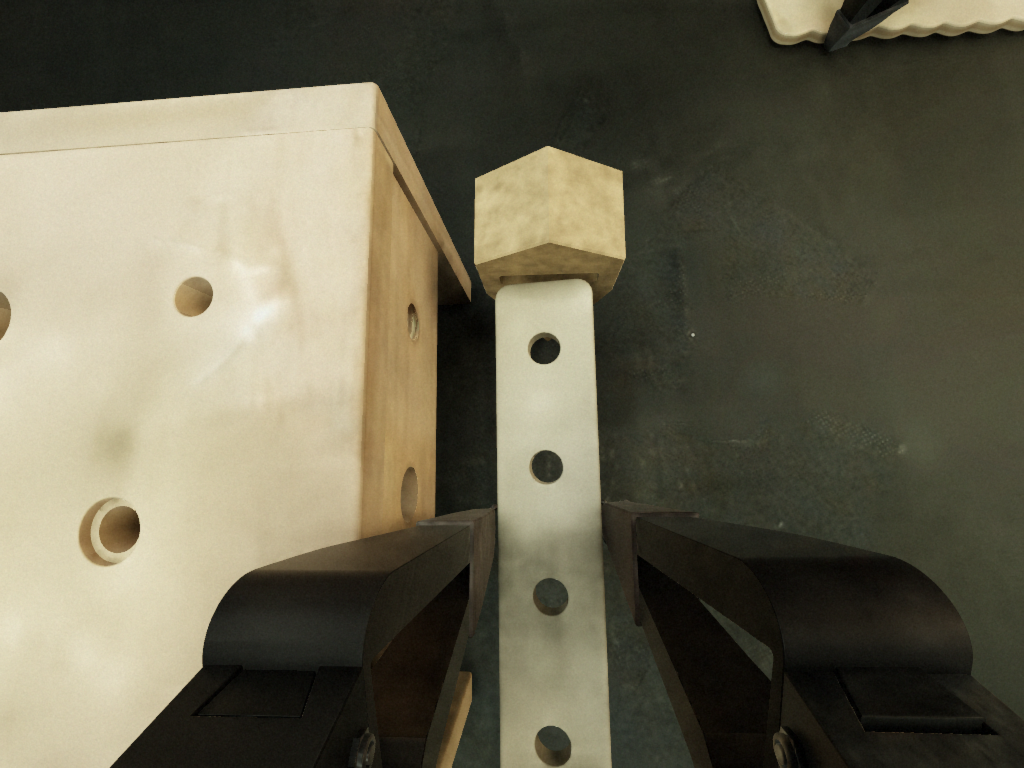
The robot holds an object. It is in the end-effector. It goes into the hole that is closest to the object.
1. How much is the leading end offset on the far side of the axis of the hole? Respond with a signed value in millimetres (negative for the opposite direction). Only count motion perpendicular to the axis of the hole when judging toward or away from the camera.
0.4
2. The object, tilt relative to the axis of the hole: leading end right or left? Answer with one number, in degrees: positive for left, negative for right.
1
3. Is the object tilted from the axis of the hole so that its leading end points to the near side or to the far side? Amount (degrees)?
0 deg
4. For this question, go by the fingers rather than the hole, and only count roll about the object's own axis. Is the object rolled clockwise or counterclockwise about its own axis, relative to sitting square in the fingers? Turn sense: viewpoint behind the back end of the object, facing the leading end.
counterclockwise
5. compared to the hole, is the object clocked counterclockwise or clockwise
counterclockwise
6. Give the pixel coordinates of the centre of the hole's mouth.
(548, 278)
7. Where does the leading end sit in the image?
(543, 283)
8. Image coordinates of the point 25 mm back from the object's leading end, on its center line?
(545, 360)
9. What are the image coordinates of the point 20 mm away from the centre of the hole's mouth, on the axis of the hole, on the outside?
(549, 340)
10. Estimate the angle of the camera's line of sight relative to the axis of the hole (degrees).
68 deg
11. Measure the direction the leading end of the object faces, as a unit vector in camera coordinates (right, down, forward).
[-0.01, -0.99, 0.14]
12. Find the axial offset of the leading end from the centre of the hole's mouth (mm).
1.4 mm
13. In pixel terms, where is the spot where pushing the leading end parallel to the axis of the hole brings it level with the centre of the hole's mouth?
(543, 279)
